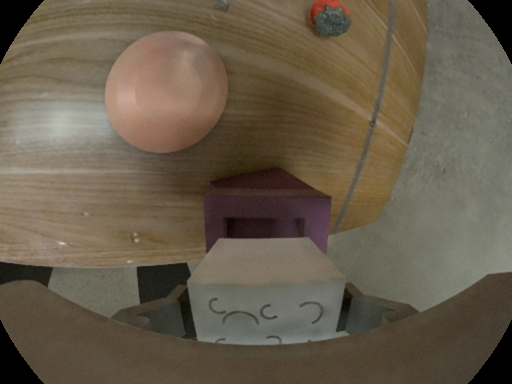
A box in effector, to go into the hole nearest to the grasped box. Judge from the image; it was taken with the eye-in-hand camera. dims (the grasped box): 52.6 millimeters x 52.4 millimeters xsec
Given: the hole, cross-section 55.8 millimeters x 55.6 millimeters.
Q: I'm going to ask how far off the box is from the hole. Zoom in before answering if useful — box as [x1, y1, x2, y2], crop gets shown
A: [170, 124, 430, 384]
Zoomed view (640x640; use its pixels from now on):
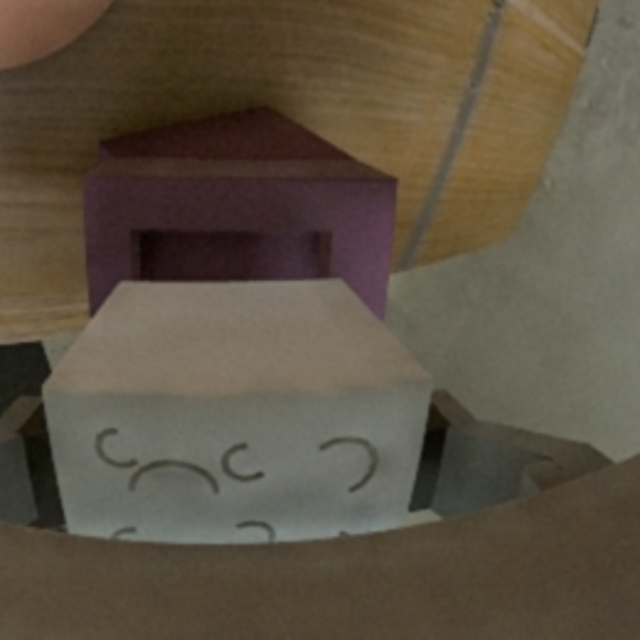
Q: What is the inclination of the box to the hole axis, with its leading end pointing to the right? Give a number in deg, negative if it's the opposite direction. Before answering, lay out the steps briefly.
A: Leading end at (231, 381)
50 mm back along its center line: (237, 521)
If it were straight, that would be at (238, 541)
The difference has a component of 0.0 px to the left
At about 6.42 px/mm, that's 0.0 / 6.42 = 0.0 mm
Its tail end leans asin(0.0 / 50) = 0° that way
Final answer: 0
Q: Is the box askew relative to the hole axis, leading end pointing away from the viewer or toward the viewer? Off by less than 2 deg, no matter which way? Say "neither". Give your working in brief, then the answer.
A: If it were straight, the box would be seen about 33° from end-on
It's seen about 28° from end-on
Its tail end leans 33 - 28 = 5° toward the viewer, so its leading end points away from the viewer
Final answer: Away
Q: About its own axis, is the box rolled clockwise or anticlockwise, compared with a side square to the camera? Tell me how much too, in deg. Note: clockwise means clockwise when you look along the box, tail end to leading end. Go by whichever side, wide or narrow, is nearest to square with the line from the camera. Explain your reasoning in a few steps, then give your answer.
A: Across its leading end, its midline runs from (125, 379) to (336, 377)
Square to the camera, that would run from (125, 383) to (336, 373)
So it's rolled about 2° clockwise
Final answer: Clockwise, 2 deg
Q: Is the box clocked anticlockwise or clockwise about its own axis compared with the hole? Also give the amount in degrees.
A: Anticlockwise, 1 deg
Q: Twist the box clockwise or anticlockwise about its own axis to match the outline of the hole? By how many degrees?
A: Clockwise, 1 deg
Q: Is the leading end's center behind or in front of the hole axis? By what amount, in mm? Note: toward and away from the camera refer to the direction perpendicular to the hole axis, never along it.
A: Behind, 4.2 mm
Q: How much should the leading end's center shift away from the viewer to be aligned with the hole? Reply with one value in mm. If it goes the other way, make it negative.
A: -4.2
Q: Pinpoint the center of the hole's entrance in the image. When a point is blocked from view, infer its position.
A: (230, 323)
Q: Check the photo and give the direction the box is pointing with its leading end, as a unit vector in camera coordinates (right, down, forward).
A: [0.02, -0.04, 1.00]
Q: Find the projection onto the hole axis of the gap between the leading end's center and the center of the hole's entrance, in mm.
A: 24.4 mm
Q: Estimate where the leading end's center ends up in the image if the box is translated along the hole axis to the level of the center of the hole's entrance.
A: (229, 336)
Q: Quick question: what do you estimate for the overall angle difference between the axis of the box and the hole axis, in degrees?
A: 6 deg
